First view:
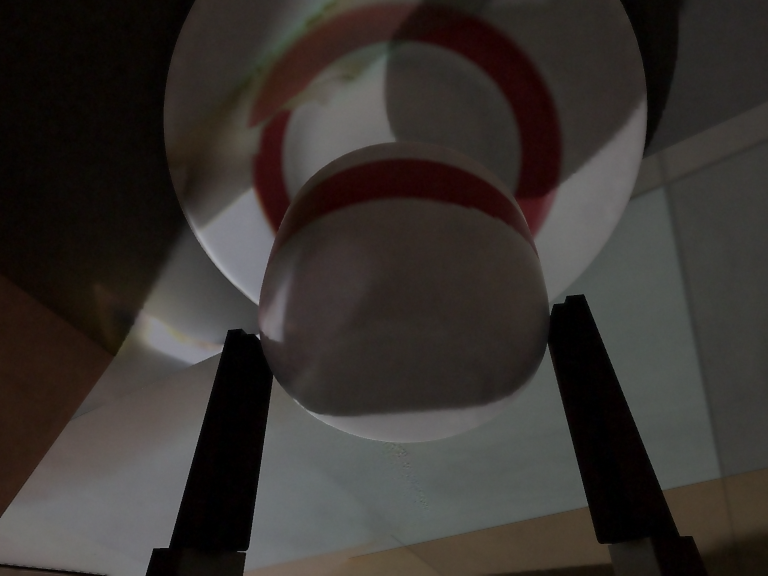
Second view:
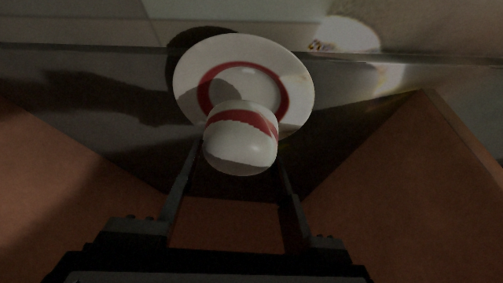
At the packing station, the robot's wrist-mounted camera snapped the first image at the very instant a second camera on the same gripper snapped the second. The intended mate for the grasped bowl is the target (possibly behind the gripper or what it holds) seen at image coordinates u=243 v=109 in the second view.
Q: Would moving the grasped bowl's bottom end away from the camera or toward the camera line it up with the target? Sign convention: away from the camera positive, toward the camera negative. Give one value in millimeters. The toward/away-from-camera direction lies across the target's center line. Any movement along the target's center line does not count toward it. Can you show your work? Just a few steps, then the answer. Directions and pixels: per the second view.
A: The second view: leading end at (242, 126), target at (243, 109)
The first view: leading end at (402, 260), target at (401, 193)
Let g be the gap along the axis, d the offset away from the second view's camera, and s the offset to the right in the second view
s ≈ 2.5 mm
In the second view it looks 18.3 mm out along the axis: 0.71 g + 0.7 d - 0.01 s = 18.3
In the first view it looks 21.1 mm out along the axis: 0.42 g - 0.86 d + 0.29 s = 21.1
Solving: g = 33.2 mm, d = -7.5 mm
=> +7.5

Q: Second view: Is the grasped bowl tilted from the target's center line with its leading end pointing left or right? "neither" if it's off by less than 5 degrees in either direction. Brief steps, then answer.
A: Leading end at (242, 126)
50 mm back along its center line: (238, 167)
If it were straight, that would be at (236, 167)
The difference has a component of 1.1 px right
At about 1.07 px/mm, that's 1.1 / 1.07 = 1.0 mm
Its tail end leans asin(1.0 / 50) = 1° that way, so its leading end points left
=> neither

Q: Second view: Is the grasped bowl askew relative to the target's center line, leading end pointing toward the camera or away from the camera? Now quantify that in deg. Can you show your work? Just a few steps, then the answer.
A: If it were straight, the grasped bowl would be seen about 51° from end-on
It's seen about 51° from end-on
Its tail end leans 51 - 51 = 0°
=> 0 degrees

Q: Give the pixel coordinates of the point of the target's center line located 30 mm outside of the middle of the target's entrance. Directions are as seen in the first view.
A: (401, 234)

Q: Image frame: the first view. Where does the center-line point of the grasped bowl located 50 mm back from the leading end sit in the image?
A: (401, 385)

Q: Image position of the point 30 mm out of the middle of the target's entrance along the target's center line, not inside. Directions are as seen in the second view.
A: (240, 127)

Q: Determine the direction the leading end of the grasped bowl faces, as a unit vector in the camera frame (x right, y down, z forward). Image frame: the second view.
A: [0.06, -0.83, 0.56]

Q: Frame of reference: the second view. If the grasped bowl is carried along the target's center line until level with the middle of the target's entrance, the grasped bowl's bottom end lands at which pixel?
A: (245, 105)

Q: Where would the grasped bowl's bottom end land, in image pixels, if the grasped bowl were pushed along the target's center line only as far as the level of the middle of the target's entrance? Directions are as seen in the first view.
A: (401, 212)
